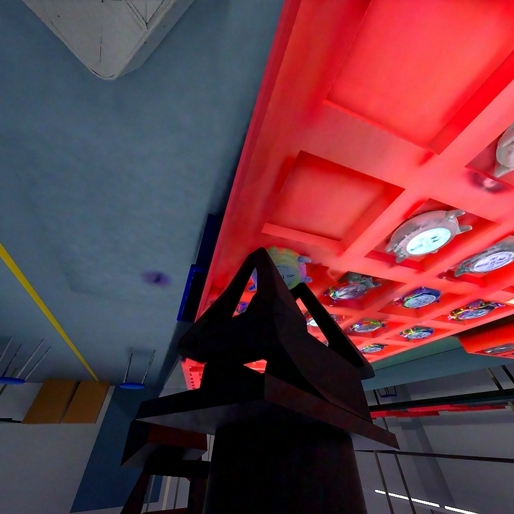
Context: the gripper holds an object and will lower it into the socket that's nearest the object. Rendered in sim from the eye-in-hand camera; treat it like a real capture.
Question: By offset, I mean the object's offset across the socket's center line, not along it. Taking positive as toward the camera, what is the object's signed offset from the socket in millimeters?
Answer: +24 mm

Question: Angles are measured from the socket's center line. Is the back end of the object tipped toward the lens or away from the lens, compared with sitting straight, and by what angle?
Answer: Toward the lens, 10°

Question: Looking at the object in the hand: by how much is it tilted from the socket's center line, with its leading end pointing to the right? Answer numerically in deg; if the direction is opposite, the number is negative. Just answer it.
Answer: -2

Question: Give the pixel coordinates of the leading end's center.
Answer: [276, 267]

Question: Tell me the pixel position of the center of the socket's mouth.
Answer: [278, 279]

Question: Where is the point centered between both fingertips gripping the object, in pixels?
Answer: [276, 267]

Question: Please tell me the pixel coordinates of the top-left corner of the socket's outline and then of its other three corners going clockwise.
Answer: [252, 250], [329, 266], [297, 299], [233, 290]

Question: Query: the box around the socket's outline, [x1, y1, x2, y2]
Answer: [233, 250, 329, 299]

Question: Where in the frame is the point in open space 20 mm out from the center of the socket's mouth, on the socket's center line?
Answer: [280, 299]

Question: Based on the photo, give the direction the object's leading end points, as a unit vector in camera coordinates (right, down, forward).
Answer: [-0.03, -0.64, 0.77]

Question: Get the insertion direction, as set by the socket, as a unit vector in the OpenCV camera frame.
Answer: [-0.02, -0.76, 0.65]

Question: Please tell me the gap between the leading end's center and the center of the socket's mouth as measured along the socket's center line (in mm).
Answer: 5 mm

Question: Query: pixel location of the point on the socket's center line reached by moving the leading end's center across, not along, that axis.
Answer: [278, 283]

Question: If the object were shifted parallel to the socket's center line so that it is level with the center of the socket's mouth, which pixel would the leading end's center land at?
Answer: [276, 263]

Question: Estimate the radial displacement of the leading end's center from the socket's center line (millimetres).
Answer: 24 mm
